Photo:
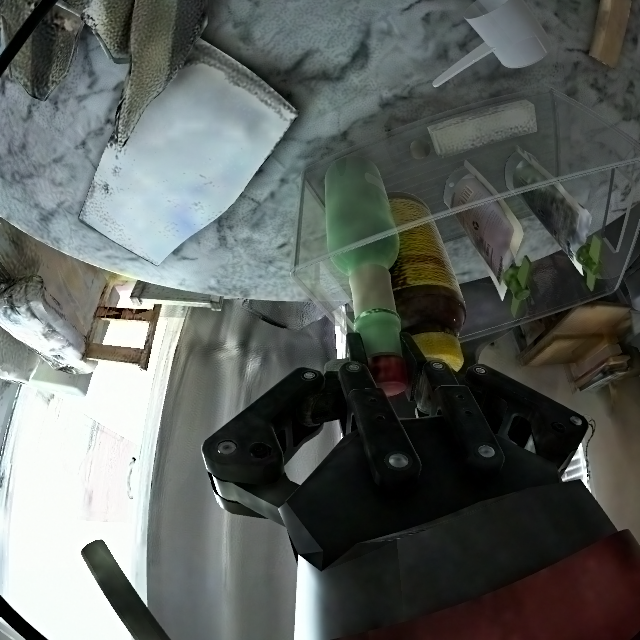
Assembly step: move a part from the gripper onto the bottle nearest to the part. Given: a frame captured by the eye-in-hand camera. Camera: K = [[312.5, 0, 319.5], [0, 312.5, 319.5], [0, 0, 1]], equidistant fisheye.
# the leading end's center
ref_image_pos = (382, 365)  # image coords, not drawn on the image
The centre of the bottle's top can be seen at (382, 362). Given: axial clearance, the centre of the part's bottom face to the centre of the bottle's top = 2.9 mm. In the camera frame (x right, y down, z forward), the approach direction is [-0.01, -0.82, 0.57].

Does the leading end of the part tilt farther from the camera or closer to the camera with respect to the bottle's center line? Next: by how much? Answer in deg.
1° closer
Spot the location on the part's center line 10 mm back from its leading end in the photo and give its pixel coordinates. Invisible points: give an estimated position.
(384, 383)
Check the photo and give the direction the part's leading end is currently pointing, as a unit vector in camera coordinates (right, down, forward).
[-0.02, -0.83, 0.56]
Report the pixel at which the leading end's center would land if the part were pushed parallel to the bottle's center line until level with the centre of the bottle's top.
(381, 360)
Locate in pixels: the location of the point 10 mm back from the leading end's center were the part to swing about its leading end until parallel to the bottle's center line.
(384, 383)
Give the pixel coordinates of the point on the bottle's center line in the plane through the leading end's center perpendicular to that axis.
(382, 367)
